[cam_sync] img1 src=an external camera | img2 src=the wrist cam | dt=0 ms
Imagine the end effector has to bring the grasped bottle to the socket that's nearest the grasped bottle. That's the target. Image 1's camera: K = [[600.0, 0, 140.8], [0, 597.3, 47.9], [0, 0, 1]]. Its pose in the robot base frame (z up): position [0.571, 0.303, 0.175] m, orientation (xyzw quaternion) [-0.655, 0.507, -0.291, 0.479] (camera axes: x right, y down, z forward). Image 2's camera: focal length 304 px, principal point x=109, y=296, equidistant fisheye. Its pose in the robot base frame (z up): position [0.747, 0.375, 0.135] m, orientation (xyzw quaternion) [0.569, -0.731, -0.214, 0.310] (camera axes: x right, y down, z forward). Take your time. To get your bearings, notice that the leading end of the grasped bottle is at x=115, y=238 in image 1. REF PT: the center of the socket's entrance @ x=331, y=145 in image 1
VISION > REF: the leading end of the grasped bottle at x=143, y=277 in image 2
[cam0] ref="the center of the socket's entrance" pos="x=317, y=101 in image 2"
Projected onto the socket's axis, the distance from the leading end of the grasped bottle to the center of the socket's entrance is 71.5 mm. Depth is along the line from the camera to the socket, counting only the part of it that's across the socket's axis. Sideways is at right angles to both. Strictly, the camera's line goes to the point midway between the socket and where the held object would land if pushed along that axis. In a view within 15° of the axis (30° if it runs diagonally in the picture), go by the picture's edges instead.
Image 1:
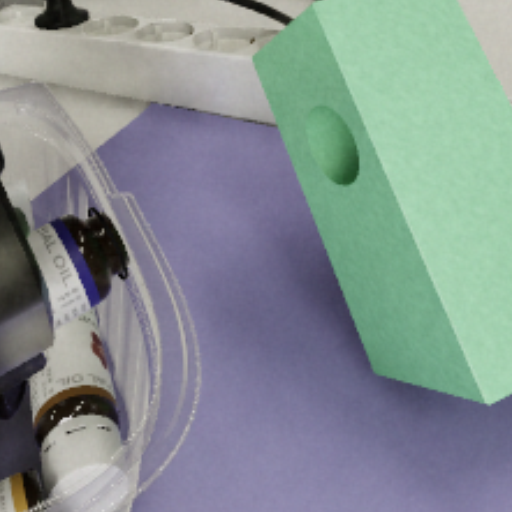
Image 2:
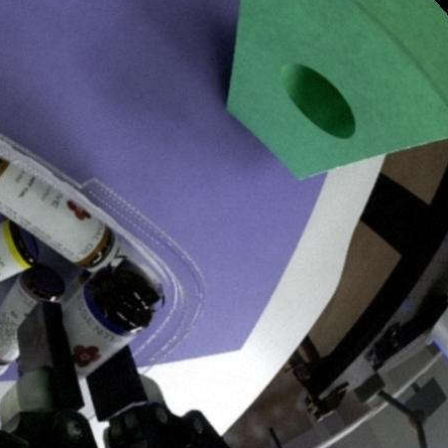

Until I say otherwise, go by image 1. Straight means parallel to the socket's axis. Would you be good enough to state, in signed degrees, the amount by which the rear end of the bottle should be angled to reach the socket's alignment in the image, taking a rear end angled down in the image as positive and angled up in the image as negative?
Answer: -11°

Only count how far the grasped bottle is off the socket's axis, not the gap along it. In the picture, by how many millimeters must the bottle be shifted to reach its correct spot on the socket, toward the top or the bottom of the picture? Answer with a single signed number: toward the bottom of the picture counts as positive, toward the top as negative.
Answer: -6 mm

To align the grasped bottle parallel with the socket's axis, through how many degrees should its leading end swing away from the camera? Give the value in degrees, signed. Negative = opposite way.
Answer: 0
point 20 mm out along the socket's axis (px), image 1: x=274, y=163
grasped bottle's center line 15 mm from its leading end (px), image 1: x=64, y=267
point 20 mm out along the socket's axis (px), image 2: x=272, y=147
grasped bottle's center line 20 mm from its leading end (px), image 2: x=104, y=315
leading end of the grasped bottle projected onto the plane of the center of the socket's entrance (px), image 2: x=312, y=109
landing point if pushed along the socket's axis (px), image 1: x=339, y=163

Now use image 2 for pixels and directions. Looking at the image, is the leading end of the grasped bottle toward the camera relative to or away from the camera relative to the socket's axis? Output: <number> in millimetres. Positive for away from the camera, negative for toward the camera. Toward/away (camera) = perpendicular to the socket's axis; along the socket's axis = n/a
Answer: 6

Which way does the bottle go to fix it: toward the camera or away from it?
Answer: Toward the camera, 6 mm.
